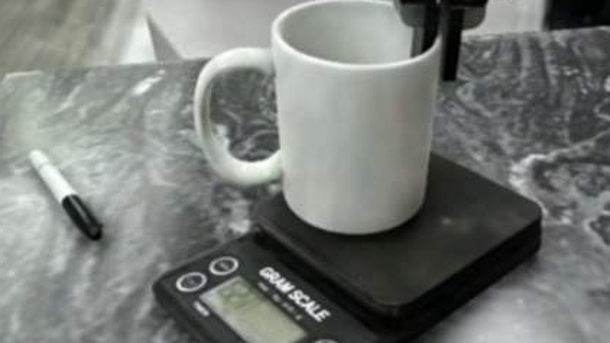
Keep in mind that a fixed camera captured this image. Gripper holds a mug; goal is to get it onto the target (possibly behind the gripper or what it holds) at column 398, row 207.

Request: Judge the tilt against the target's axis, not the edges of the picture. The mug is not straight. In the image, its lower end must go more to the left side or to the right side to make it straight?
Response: right
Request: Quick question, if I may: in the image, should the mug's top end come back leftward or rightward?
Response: It should come back 4° leftward.
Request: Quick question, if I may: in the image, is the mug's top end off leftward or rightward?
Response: It is off 4° rightward.
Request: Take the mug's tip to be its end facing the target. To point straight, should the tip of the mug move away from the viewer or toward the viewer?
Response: toward
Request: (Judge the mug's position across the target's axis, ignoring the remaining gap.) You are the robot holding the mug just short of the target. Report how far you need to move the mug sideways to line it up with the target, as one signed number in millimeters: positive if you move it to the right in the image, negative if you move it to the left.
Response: +24.9 mm
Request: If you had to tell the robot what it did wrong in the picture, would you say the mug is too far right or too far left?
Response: I'd say it's too far left.
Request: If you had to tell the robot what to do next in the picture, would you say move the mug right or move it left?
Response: I'd say move it right.
